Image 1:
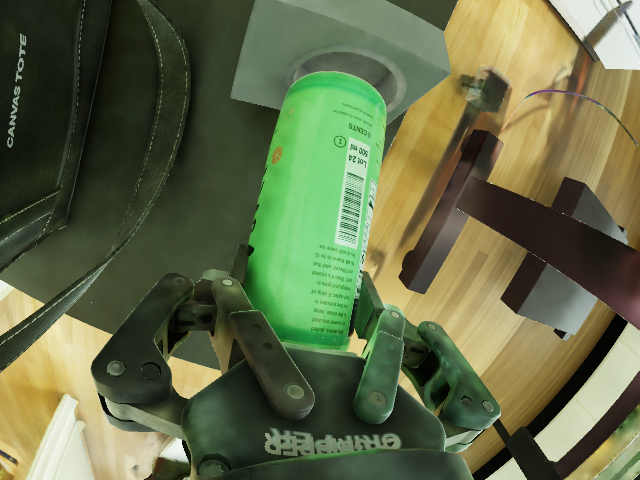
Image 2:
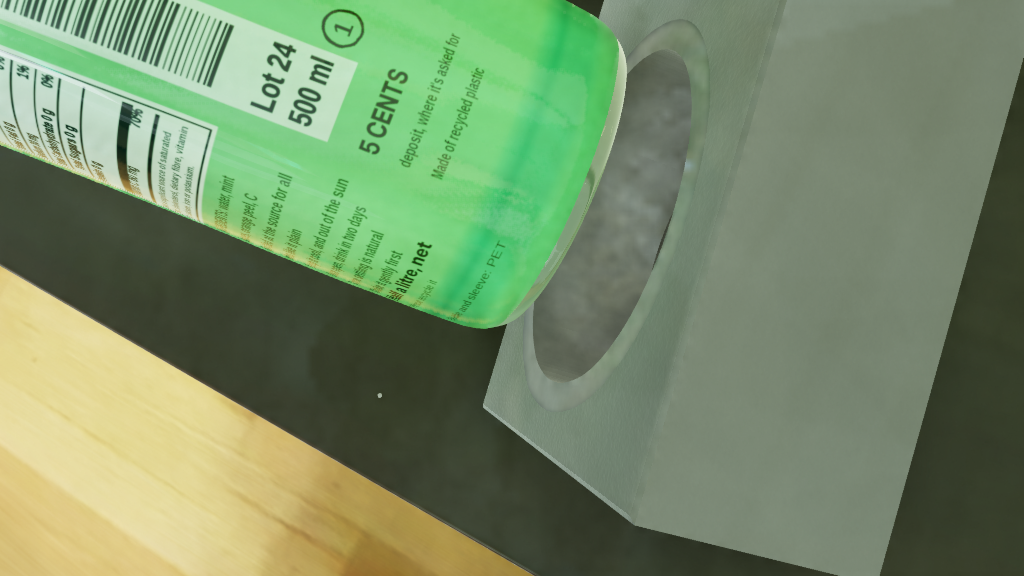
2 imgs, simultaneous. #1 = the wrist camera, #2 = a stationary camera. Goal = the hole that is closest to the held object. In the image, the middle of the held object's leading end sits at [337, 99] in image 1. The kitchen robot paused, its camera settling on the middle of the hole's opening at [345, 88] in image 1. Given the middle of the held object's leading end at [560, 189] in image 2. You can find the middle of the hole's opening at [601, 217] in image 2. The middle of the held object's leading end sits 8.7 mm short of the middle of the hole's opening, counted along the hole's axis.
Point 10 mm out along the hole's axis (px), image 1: [344, 99]
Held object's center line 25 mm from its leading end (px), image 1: [330, 130]
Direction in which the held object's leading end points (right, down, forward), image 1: [0.18, -0.97, 0.19]
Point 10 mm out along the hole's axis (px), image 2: [556, 201]
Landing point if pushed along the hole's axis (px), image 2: [598, 202]
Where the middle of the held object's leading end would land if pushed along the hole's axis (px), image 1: [338, 89]

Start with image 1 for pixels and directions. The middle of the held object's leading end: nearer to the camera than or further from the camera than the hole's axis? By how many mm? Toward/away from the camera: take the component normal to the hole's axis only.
2.5 mm further

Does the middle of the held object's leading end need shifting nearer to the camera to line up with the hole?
Yes

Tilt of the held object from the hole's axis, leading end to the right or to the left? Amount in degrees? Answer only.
5° right

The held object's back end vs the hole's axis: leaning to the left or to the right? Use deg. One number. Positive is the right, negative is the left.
-5
